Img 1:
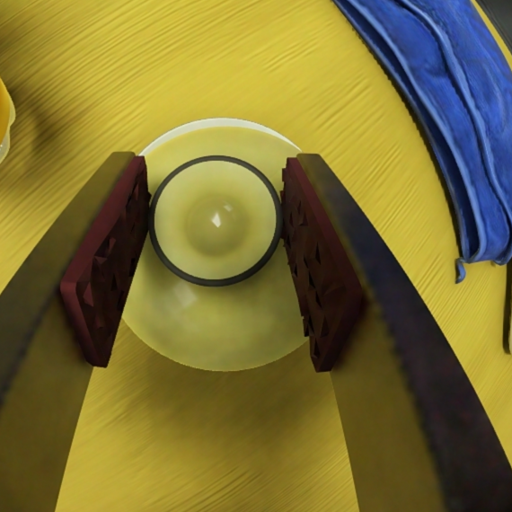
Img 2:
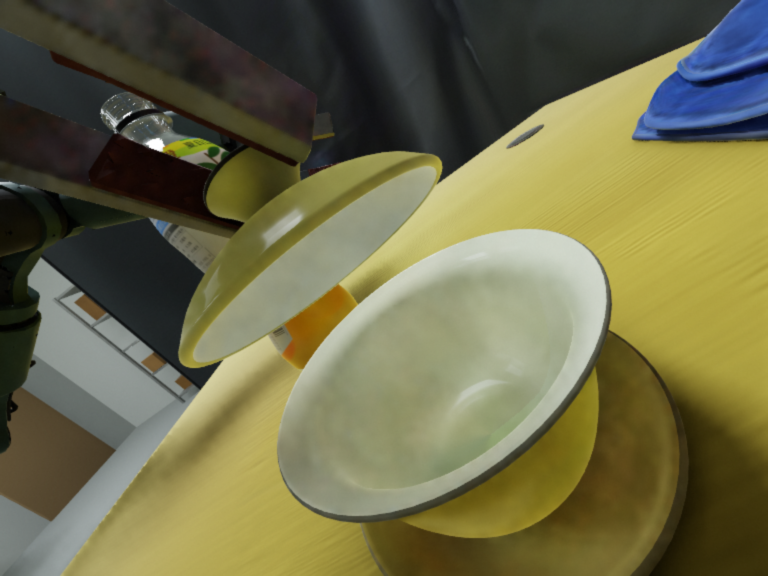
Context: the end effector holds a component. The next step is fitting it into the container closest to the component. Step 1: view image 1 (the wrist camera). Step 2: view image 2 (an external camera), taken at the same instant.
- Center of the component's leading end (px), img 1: (223,242)
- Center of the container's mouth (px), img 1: (231,233)
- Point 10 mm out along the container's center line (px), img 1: (237,233)
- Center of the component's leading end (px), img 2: (330,270)
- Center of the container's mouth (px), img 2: (410,327)
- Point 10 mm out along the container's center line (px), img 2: (389,300)
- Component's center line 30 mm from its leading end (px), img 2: (257,182)
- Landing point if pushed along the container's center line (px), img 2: (385,337)
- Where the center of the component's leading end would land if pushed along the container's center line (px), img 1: (208,240)

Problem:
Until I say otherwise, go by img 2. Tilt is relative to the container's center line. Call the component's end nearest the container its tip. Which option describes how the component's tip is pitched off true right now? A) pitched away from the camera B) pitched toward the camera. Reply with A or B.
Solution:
B

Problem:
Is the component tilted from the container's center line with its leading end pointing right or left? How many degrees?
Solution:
Right, 1°

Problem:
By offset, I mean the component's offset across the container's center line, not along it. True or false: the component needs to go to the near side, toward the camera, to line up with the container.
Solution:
True

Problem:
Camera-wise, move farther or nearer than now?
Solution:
Nearer

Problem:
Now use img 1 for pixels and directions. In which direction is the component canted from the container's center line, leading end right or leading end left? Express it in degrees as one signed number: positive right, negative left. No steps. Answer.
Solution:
15

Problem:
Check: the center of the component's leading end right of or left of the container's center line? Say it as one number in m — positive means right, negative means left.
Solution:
-0.0083

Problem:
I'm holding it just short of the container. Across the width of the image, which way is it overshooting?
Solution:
To the left.
